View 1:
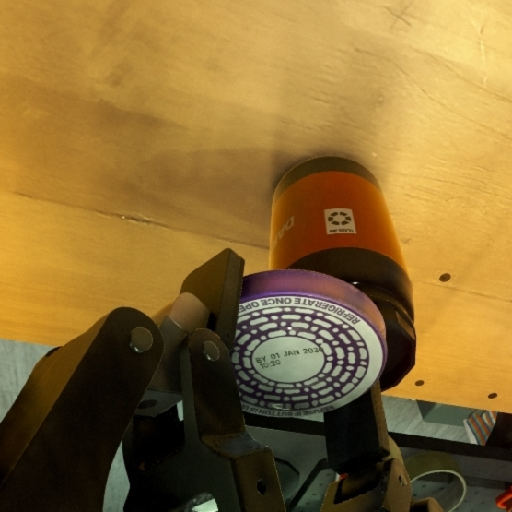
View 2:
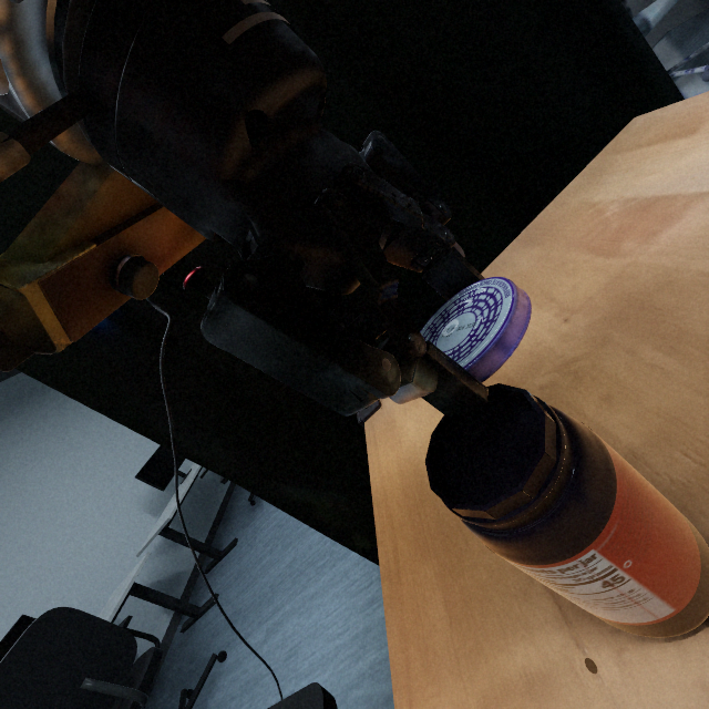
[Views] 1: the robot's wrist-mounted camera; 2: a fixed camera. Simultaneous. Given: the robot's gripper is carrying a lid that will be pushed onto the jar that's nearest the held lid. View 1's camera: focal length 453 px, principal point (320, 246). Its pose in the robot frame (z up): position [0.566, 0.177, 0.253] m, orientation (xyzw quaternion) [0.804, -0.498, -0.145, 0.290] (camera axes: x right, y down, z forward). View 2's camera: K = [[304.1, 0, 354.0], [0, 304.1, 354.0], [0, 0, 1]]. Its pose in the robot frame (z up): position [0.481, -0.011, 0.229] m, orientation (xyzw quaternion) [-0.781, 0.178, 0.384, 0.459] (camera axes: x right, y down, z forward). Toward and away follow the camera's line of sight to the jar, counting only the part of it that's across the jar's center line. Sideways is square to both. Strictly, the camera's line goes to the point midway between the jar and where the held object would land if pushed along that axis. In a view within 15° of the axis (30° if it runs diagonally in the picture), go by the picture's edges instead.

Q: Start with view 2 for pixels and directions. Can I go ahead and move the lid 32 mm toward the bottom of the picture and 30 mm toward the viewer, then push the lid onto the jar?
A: Yes. It's already straight, so go ahead.
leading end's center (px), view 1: (288, 341)
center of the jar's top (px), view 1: (348, 361)
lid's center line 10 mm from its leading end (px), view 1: (288, 365)
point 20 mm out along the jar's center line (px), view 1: (353, 402)
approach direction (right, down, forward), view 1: [-0.06, -0.61, 0.79]
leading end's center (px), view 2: (466, 341)
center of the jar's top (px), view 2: (476, 440)
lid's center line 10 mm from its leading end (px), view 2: (452, 329)
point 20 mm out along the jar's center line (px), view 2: (445, 416)
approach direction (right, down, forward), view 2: [0.76, 0.58, 0.28]
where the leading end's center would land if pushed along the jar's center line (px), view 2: (490, 363)
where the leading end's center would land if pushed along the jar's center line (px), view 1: (288, 302)
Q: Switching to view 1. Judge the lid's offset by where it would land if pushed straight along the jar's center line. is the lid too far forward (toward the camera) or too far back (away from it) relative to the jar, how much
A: too far forward, 38 mm
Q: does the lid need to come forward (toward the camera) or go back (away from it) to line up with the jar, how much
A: back, 38 mm
